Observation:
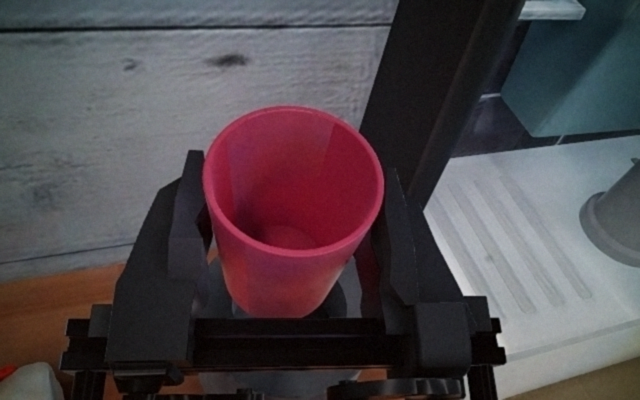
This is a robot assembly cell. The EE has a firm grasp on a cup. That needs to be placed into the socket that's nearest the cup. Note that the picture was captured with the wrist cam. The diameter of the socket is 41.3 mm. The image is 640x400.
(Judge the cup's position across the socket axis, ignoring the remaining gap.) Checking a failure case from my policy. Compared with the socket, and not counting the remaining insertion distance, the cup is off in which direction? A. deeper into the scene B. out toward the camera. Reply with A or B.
B
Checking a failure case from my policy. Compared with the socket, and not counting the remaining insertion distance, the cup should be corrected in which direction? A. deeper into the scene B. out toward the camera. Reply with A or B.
A
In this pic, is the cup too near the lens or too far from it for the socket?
Too near
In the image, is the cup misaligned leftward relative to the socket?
Yes
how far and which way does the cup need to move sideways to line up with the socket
6.3 mm right
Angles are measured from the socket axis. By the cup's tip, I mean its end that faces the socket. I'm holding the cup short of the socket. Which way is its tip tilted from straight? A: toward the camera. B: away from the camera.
B
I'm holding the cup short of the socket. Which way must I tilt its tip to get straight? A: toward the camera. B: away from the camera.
A
